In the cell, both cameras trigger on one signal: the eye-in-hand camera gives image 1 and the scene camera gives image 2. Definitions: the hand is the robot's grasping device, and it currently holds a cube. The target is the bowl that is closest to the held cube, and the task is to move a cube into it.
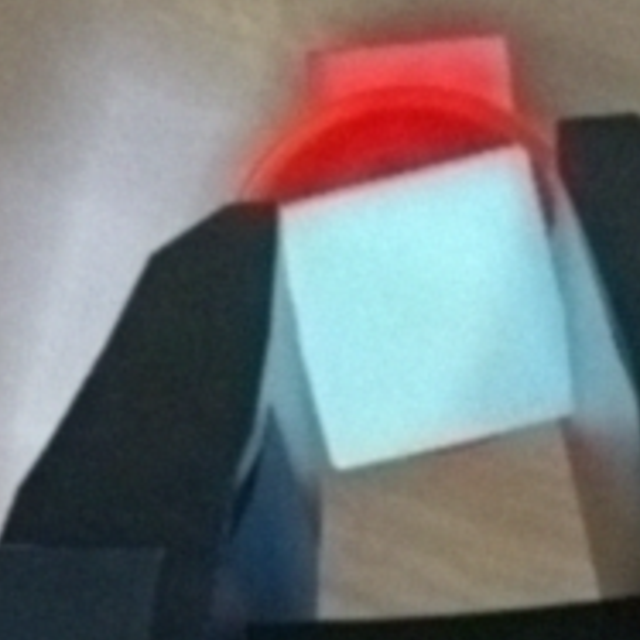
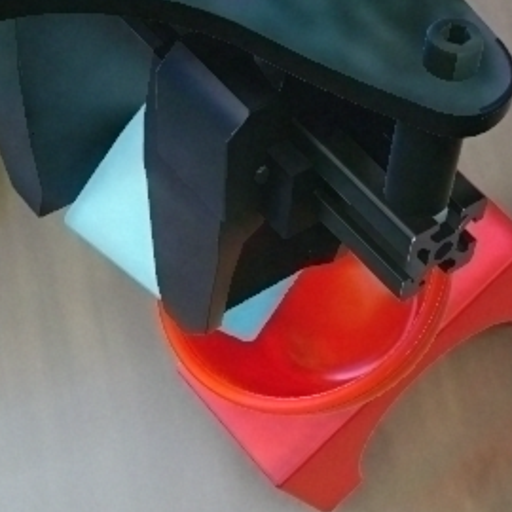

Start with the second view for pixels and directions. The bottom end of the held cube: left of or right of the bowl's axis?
Left

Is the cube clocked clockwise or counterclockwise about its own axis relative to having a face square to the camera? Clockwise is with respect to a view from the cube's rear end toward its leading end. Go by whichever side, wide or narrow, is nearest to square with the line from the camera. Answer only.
Clockwise
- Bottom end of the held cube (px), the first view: (429, 281)
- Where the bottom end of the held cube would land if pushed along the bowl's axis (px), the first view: (430, 256)
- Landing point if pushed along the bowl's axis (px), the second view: (273, 262)

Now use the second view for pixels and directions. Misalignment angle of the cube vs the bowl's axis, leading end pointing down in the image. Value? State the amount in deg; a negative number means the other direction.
-4

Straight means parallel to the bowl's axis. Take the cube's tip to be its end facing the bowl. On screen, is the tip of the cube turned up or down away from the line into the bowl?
up
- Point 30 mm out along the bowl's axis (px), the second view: (224, 190)
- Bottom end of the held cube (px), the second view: (243, 235)
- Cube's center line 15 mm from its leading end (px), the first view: (428, 301)
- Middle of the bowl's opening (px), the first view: (411, 280)
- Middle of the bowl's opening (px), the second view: (297, 260)
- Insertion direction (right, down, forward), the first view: [0.08, -0.19, 0.98]
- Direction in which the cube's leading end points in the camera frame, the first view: [0.08, -0.08, 0.99]
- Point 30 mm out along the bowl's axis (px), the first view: (402, 358)

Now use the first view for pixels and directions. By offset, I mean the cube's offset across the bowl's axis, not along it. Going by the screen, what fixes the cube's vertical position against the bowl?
Bring it lower
